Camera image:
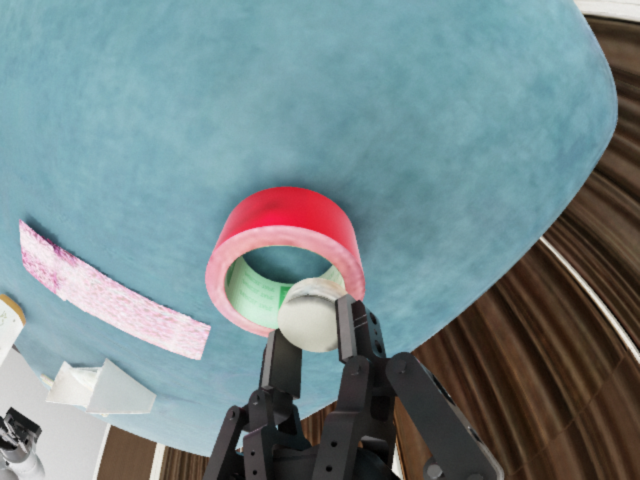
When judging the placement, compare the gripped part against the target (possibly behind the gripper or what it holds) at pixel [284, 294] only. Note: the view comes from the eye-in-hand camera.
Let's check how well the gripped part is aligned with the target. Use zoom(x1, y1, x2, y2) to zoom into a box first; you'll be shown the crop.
zoom(80, 100, 440, 460)
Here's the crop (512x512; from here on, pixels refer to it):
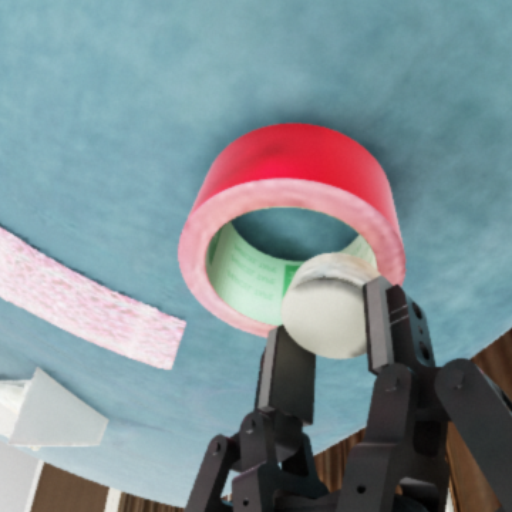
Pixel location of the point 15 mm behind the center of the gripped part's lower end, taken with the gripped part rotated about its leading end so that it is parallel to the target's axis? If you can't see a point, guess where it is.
(341, 323)
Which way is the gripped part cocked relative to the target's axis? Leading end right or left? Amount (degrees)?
right, 12 degrees
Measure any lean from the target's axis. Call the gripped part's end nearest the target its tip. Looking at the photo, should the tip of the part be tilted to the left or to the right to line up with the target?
To the left.
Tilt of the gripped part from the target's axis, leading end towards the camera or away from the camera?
away
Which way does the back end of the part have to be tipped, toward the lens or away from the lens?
Away from the lens
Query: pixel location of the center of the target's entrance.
(290, 277)
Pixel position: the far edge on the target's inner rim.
(292, 328)
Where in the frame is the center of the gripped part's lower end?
(340, 294)
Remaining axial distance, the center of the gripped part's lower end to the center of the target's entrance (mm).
10.1 mm
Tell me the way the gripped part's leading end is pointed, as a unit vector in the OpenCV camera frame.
[0.17, -0.37, 0.91]
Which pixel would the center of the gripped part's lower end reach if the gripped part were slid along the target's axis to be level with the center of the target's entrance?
(339, 276)
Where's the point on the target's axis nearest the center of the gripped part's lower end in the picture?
(288, 294)
